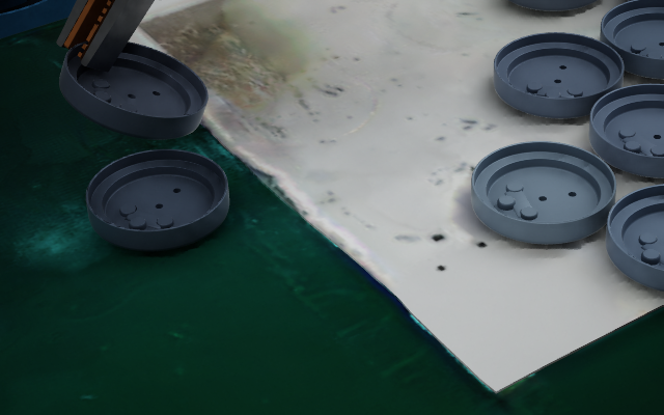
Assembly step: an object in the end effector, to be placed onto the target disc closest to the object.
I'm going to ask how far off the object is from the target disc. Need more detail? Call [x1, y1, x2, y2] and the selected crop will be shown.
[0, 0, 310, 310]
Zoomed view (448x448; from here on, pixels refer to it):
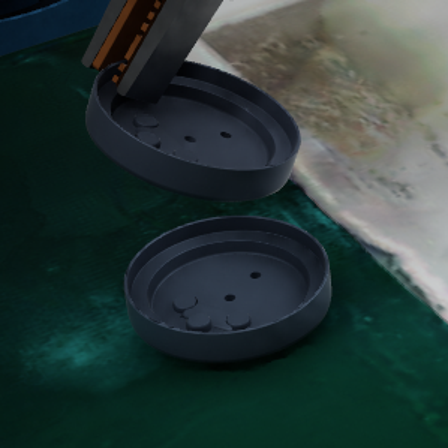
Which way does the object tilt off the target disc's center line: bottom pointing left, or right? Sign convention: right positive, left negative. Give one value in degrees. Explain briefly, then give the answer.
Bottom at (187, 148)
10 mm back along its center line: (195, 120)
If it were straight, that would be at (183, 120)
The difference has a component of 12.3 px right
At about 3.36 px/mm, that's 12.3 / 3.36 = 3.7 mm
Its rear end leans asin(3.7 / 10) = 22° that way, so its bottom points left
So: -22
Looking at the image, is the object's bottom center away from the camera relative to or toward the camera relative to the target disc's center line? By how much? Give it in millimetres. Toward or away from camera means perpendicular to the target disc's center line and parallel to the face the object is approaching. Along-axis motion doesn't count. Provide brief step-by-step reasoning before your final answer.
Bottom at (187, 148), target disc at (226, 272)
Gap along the axis ≈ 42.3 mm
Pushed straight on, it lands at (202, 262)
Its miss has a component of 12.4 px away from the camera
Scale that way ≈ 1.83 px/mm
Offset = 12.4 / 1.83 = 6.8 mm
So: away, 6.8 mm
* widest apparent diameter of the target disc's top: 206 px
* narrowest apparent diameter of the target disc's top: 117 px
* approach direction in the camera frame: [0.04, 0.81, 0.59]
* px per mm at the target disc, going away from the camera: 1.8
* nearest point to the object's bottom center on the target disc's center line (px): (212, 157)
